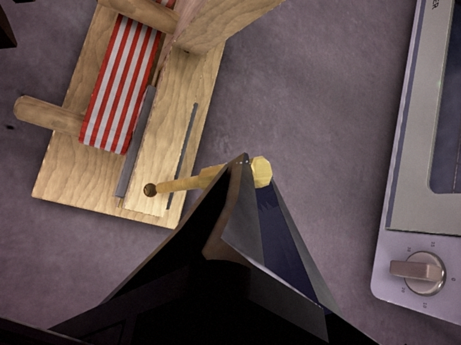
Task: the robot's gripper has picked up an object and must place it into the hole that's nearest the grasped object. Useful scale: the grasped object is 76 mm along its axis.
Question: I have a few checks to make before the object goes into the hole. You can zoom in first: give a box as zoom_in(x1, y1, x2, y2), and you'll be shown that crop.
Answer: zoom_in(100, 130, 200, 230)
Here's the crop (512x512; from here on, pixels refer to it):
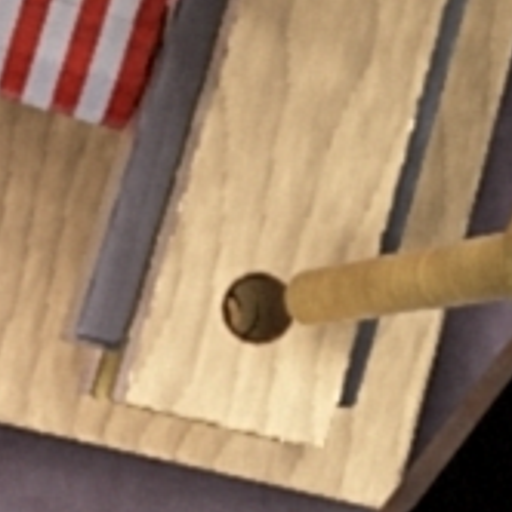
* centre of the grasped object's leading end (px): (303, 299)
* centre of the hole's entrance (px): (259, 308)
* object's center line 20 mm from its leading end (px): (409, 281)
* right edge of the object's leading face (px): (328, 300)
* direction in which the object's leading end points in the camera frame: [-0.67, 0.12, 0.73]
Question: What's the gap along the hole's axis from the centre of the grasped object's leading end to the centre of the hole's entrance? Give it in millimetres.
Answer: Unclear when looking along the axis: about 0 to 14 mm. A side view would help.
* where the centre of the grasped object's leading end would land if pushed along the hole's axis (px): (295, 300)
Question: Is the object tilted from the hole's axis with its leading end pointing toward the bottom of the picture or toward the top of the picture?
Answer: down
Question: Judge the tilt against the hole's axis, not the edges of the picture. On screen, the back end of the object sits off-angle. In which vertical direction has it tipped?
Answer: Up
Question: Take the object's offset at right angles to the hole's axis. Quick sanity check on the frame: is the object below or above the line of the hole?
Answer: Above
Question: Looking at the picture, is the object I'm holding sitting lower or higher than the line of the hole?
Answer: higher
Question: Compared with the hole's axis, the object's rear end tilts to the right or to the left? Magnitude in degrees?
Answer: 19° right
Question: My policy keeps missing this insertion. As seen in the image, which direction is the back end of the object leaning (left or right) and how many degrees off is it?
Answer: Right, 19 degrees
